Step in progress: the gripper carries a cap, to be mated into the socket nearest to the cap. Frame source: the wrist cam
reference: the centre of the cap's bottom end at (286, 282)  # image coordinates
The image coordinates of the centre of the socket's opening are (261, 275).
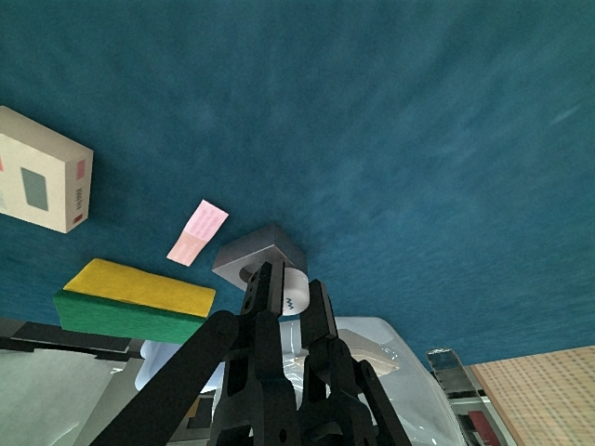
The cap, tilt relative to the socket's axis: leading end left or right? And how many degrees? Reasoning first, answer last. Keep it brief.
Leading end at (286, 282)
10 mm back along its center line: (286, 294)
If it were straight, that would be at (286, 295)
The difference has a component of 0.6 px left
At about 1.49 px/mm, that's 0.6 / 1.49 = 0.4 mm
Its tail end leans asin(0.4 / 10) = 2° that way, so its leading end points right
=> right, 2°
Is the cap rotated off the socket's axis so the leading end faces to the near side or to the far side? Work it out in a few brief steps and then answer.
If it were straight, the cap would be seen about 60° from end-on
It's seen about 53° from end-on
Its tail end leans 60 - 53 = 7° to the near side, so its leading end points to the far side
=> far side
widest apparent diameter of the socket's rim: 45 px
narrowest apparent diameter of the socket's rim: 24 px
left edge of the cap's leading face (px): (265, 280)
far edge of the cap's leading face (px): (285, 294)
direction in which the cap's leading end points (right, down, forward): [-0.01, -0.56, 0.83]
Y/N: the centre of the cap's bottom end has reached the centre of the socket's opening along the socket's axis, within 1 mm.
no
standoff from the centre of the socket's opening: 5.6 mm
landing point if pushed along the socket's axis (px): (287, 275)
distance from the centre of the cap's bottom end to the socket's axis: 18.7 mm
